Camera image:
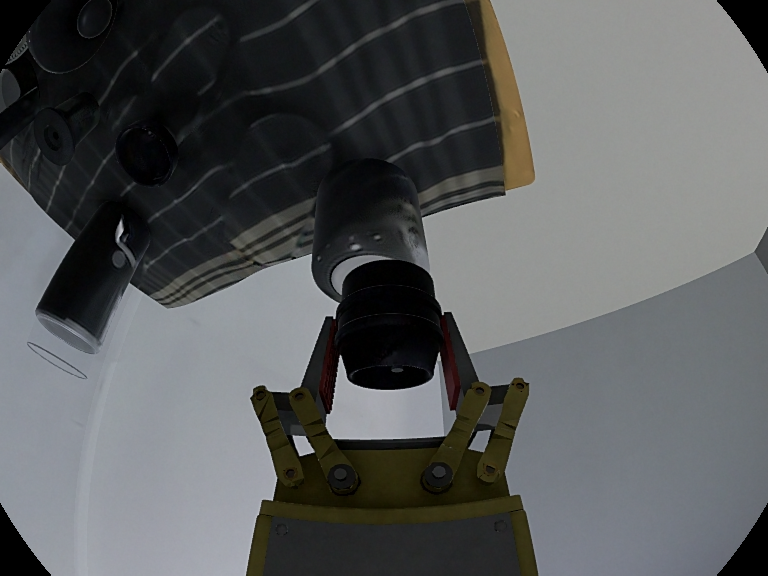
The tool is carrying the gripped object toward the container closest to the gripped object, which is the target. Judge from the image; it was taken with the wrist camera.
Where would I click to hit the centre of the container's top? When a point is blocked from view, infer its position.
x=370, y=282
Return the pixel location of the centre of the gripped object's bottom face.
x=388, y=288
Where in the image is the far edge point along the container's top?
x=371, y=309
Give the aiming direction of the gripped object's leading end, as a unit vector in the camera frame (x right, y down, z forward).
[-0.01, -0.82, 0.57]
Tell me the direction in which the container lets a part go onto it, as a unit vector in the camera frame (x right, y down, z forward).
[0.00, -0.81, 0.59]
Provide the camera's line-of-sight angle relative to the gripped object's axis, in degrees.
55°
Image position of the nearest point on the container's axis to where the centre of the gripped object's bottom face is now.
x=370, y=283
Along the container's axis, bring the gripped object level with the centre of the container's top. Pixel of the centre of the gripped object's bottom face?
x=388, y=286
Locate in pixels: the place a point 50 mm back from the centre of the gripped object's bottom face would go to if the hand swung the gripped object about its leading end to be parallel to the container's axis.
x=389, y=360
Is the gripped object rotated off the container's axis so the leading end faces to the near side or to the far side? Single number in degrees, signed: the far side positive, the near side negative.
-1
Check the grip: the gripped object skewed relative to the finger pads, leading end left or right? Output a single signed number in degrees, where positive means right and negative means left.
0
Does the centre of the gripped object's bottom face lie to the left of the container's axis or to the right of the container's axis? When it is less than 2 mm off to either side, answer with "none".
Right
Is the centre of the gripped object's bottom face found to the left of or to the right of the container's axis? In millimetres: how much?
Right, 11.3 mm
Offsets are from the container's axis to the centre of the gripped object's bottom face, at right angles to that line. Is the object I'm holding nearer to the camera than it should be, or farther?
It's farther than it should be.
